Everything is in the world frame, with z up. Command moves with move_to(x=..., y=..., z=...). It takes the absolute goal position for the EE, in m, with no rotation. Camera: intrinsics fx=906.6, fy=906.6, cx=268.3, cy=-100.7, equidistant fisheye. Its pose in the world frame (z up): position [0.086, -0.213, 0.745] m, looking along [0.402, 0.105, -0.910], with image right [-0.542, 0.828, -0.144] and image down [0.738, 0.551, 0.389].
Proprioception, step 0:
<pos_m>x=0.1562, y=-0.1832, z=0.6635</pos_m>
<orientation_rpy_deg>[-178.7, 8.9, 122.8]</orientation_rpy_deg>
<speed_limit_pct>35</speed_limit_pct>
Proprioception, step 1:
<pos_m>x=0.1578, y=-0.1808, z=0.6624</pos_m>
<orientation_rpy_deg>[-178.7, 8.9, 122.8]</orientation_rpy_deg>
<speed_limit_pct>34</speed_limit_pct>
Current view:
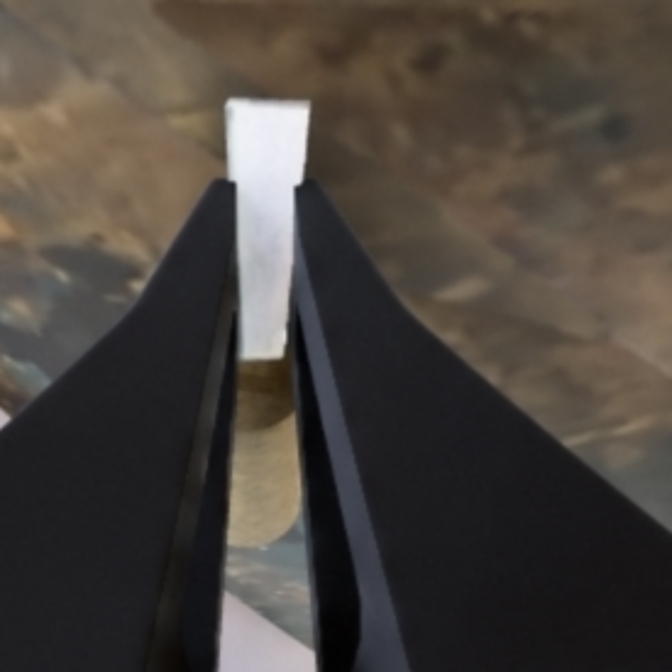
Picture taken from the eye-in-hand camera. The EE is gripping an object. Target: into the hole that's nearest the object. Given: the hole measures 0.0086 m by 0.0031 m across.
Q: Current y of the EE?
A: -0.1808

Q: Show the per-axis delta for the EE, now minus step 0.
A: x=0.0016, y=0.0024, z=-0.0011
